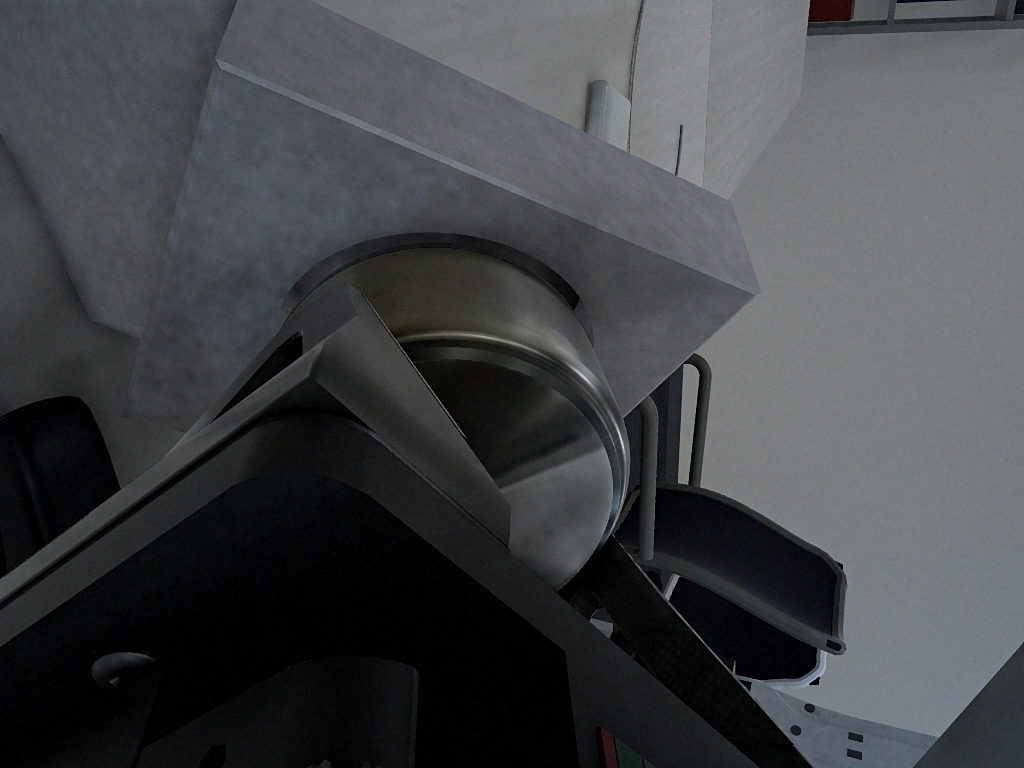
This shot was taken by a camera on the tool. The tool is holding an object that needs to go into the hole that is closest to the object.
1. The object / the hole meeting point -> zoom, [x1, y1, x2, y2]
[180, 150, 720, 690]
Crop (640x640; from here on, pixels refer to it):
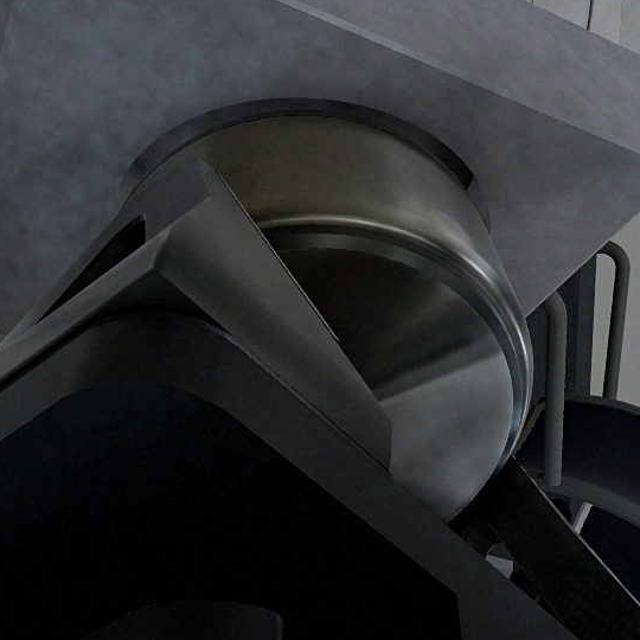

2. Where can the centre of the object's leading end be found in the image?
(302, 292)

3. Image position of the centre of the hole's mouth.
(304, 241)

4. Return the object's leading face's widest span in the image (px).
390

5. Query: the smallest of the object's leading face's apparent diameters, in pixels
330

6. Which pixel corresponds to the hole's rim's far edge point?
(301, 345)

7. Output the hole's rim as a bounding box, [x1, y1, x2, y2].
[113, 98, 490, 345]

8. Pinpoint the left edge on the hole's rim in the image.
(114, 234)

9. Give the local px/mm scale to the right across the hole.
5.2

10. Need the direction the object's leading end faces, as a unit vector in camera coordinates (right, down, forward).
[-0.12, -0.51, 0.85]

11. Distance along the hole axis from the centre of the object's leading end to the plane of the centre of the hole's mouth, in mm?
13.5 mm

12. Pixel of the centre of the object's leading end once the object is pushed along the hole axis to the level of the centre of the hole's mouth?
(304, 237)

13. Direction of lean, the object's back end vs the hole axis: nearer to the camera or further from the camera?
nearer

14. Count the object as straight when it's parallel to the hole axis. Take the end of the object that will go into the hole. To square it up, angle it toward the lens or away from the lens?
Toward the lens

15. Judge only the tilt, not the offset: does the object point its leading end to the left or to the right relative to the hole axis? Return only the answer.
left

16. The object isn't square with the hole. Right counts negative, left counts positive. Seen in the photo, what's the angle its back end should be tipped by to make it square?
3°

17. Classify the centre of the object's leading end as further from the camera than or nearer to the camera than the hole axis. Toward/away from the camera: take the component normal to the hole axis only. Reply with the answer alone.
nearer

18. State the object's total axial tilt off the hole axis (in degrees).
21
